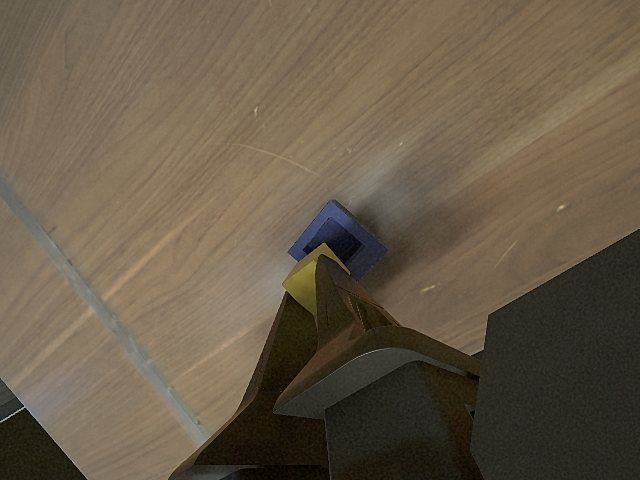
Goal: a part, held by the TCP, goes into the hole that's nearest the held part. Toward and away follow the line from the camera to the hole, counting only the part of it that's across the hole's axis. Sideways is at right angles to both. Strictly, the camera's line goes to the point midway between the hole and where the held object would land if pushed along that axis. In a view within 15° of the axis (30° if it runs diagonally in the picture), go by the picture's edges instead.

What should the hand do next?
Swing the part's tail end 10° to the near side, pivoting on its leading end. Roll it 10° counterclockwise, as seen from its tail end. Shift the part 13.4 mm to the near side. Then push it straight in.
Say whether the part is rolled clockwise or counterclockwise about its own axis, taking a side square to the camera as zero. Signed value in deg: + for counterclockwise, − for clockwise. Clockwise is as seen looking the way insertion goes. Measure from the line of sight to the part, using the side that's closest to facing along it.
-27
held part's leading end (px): (322, 268)
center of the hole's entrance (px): (332, 248)
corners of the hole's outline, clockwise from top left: (330, 215), (365, 246), (335, 278), (301, 249)
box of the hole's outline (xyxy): [301, 215, 365, 278]
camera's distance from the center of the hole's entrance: 13.2 cm
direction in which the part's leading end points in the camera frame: [0.23, -0.35, 0.91]
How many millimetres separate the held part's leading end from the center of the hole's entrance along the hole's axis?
Unclear from nearly end-on: about 0 to 8 mm. A side view would help.
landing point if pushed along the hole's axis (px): (323, 266)
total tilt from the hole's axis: 10°
